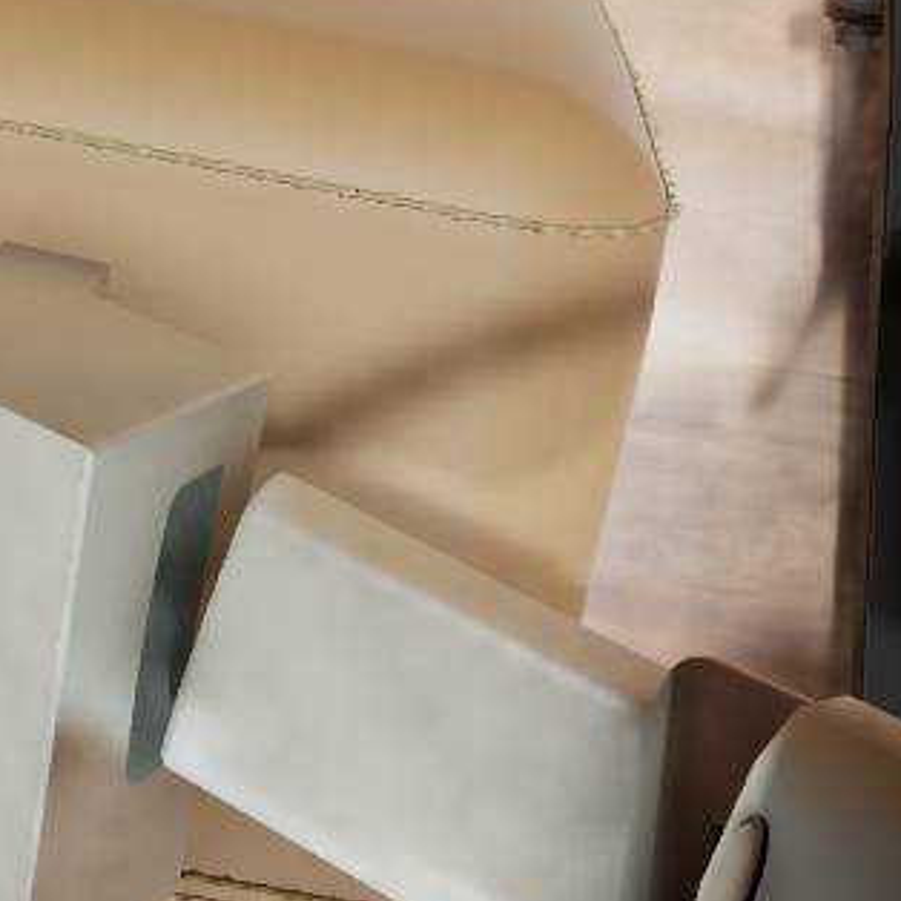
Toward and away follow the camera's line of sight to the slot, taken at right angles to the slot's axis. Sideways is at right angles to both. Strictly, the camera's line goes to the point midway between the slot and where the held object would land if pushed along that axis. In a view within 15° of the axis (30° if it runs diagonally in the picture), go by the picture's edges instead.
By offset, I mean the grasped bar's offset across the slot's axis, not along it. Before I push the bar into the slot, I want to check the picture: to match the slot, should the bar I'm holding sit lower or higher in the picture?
lower
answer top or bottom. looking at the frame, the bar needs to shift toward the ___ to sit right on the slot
bottom
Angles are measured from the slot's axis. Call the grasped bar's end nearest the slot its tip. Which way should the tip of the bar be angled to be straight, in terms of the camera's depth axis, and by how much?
Away from the camera, 15°
